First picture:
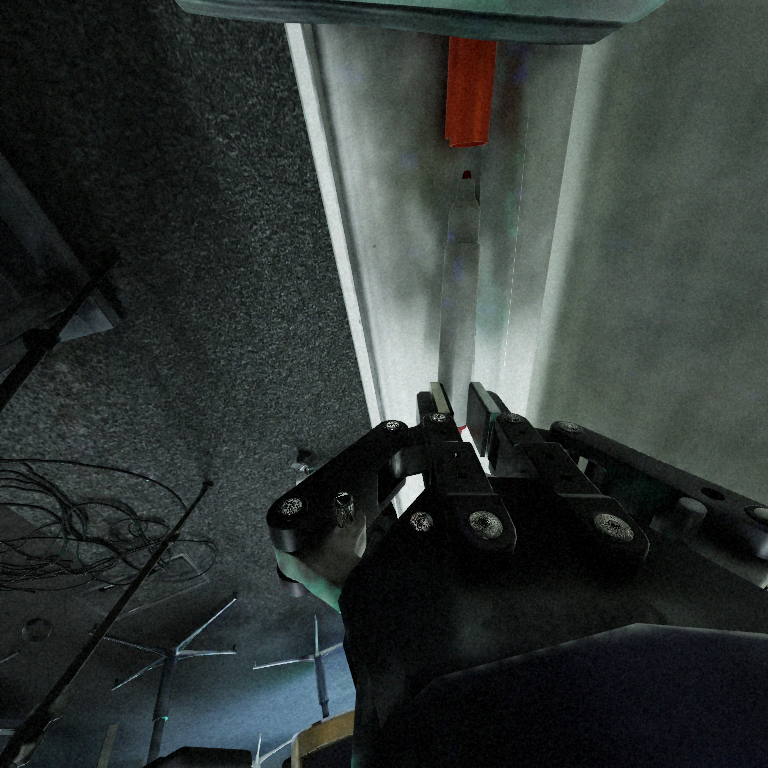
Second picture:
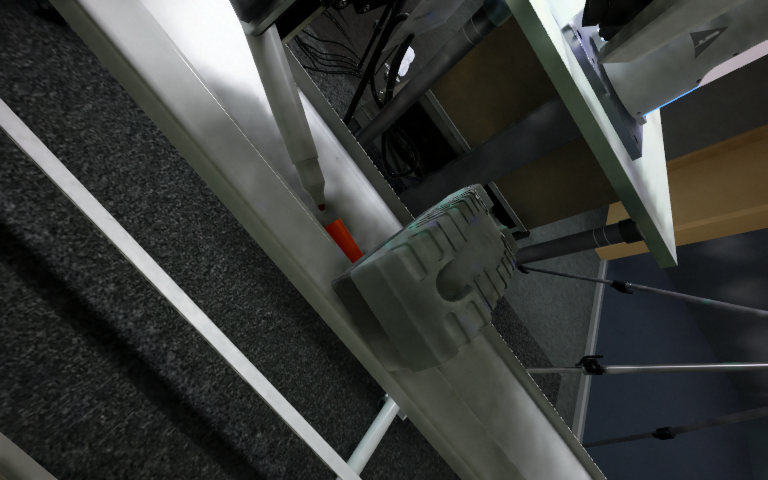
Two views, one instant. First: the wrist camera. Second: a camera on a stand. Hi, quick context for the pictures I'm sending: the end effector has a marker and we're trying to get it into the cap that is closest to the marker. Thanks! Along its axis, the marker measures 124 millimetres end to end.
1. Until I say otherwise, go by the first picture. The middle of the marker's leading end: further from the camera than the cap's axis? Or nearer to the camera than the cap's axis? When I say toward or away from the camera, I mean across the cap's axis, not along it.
nearer
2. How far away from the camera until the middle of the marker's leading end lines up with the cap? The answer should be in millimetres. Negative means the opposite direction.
2.0
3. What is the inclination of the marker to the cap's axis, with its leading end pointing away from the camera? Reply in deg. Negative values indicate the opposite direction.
16
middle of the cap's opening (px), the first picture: (468, 144)
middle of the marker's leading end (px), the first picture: (467, 170)
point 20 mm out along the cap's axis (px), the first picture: (464, 199)
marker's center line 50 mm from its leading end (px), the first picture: (459, 290)
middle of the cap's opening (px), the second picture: (328, 225)
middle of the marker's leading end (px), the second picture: (322, 210)
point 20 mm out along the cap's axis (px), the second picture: (310, 197)
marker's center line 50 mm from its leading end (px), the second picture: (293, 126)
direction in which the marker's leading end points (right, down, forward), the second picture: [0.29, 0.93, 0.21]
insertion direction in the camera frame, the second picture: [0.53, 0.84, 0.11]
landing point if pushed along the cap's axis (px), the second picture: (331, 223)
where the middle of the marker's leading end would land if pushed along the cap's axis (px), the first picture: (469, 143)
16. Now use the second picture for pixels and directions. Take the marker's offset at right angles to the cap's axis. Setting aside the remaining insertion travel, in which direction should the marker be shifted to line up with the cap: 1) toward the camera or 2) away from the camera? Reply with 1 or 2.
2
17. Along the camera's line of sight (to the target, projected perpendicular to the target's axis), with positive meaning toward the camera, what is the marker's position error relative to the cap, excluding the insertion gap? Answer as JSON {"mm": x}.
{"mm": 1.1}
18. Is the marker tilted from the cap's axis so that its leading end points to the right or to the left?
left
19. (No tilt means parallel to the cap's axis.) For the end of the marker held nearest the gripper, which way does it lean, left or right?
right
